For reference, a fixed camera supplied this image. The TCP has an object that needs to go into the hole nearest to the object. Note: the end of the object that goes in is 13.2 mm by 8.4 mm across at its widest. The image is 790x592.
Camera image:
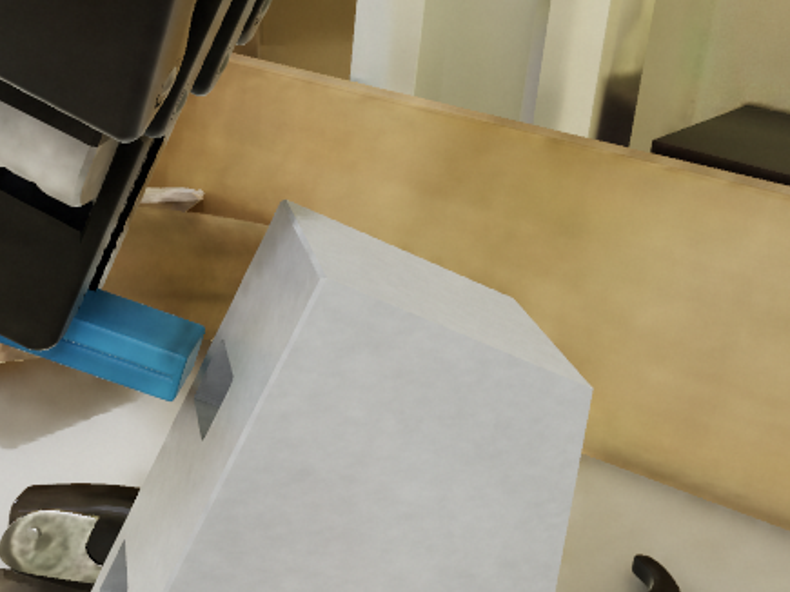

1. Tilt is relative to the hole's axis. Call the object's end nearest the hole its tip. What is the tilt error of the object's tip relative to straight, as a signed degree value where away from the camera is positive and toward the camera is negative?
-18°
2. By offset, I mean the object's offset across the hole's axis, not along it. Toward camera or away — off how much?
6.7 mm away from the camera.
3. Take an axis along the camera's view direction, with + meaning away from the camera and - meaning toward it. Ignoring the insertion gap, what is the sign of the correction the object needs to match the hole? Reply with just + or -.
-
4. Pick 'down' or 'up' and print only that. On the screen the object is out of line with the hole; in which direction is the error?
up
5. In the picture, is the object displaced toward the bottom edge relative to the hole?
No
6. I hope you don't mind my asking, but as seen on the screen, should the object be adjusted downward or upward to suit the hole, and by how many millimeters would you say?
Downward, 2.2 mm
